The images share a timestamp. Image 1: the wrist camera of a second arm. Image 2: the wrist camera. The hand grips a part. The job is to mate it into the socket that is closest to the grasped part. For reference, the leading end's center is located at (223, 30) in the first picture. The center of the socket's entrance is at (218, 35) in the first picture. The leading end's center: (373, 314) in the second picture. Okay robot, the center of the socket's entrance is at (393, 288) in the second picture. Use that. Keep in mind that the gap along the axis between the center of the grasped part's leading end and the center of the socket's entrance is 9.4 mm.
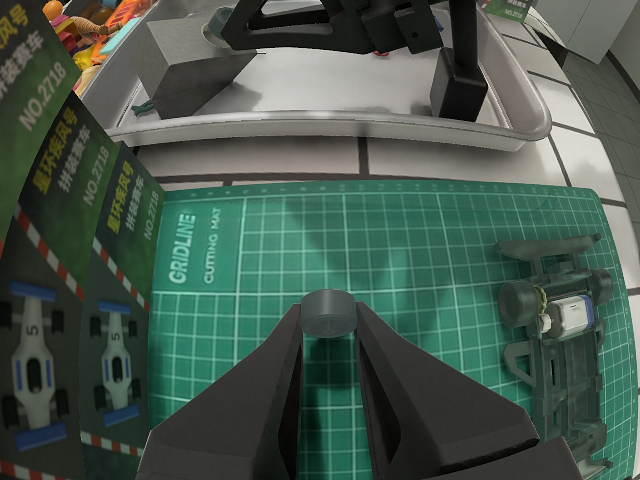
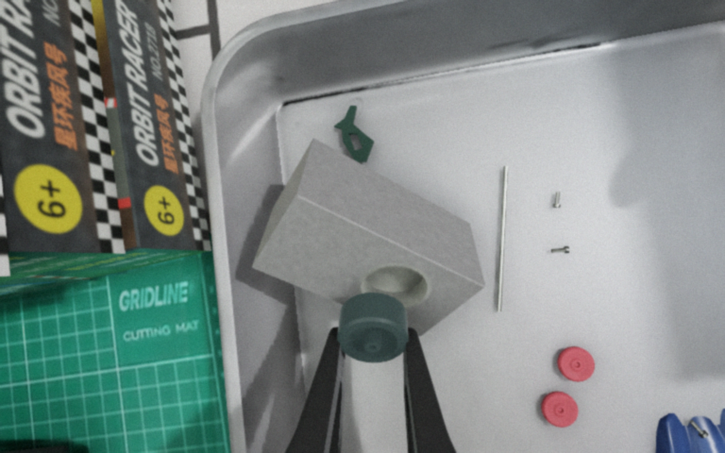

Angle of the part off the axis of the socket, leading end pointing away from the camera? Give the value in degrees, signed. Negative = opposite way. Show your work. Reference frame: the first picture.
If it were straight, the part would be seen about 56° from end-on
It's seen about 57° from end-on
Its rear end leans 57 - 56 = 1° further from the camera, so its leading end points nearer to the camera
Final answer: -1
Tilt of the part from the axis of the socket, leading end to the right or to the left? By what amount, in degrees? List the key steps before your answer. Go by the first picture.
Leading end at (223, 30)
10 mm back along its center line: (232, 18)
If it were straight, that would be at (233, 19)
The difference has a component of 1.3 px to the left
At about 1.68 px/mm, that's 1.3 / 1.68 = 0.8 mm
Its rear end leans asin(0.8 / 10) = 5° that way, so its leading end points to the right
Final answer: 5° right
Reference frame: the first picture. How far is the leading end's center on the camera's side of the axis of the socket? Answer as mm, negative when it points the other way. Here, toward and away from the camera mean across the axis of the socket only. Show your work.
The first picture: leading end at (223, 30), socket at (218, 35)
The second picture: leading end at (373, 314), socket at (393, 288)
Let g be the gap along the axis, d the offset away from the first picture's camera, and s the offset to the right in the first picture
s ≈ 0.9 mm
In the first picture it looks 3.8 mm out along the axis: 0.82 g + 0.57 d = 3.8
In the second picture it looks -6.7 mm across the axis (right is positive): 1.0 d + 0.04 s = -6.7
Solving: g = 9.3 mm, d = -6.7 mm
Final answer: 6.7
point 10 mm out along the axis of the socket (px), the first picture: (227, 24)
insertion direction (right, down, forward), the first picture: [-0.69, 0.22, 0.69]
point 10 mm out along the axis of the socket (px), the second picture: (394, 313)
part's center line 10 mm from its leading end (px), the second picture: (372, 340)
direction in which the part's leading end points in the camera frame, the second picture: [0.04, -0.59, 0.80]
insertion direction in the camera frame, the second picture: [0.05, -0.65, 0.75]
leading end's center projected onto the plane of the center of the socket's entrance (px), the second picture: (374, 290)
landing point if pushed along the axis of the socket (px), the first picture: (215, 41)
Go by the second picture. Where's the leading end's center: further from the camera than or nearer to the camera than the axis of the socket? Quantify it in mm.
1.4 mm further
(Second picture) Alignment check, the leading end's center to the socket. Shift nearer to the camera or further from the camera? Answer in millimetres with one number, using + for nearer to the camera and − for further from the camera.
1.4
